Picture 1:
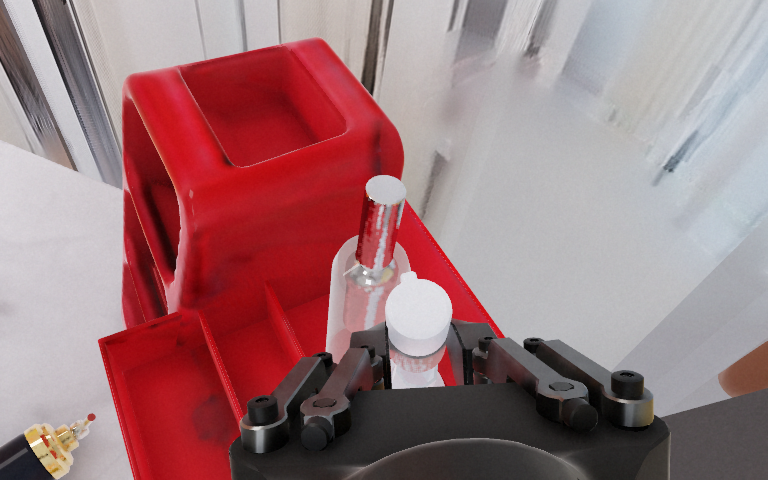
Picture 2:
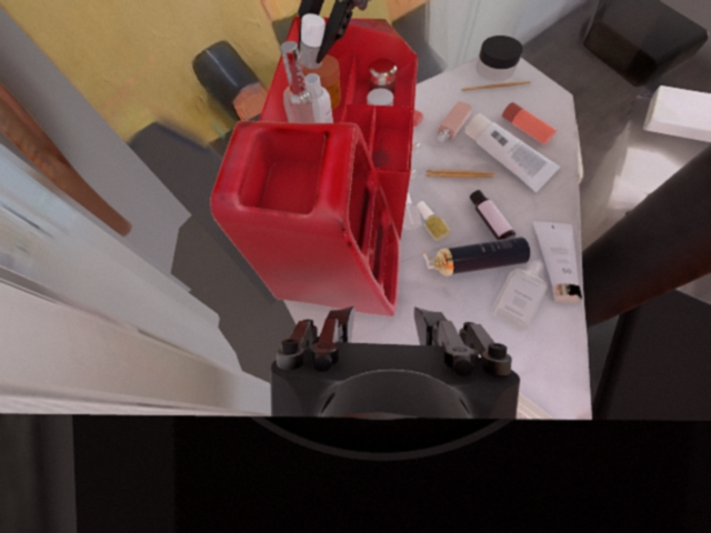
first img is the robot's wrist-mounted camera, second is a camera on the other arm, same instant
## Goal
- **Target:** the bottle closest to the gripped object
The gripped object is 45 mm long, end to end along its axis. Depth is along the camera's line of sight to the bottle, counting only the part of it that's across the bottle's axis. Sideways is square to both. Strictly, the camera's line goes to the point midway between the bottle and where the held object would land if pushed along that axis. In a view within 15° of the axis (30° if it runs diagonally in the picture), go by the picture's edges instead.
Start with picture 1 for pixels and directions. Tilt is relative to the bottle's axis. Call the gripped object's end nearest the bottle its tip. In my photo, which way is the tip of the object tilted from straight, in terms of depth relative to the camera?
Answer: Away from the camera
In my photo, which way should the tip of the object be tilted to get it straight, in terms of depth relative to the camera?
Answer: Toward the camera
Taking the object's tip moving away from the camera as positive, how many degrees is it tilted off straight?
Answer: 13°
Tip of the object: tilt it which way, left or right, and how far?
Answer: 4° to the left
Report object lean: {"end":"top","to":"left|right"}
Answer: {"end":"top","to":"left"}
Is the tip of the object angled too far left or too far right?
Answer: Too far right
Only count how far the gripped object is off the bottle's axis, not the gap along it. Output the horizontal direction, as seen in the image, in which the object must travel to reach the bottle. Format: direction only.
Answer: right
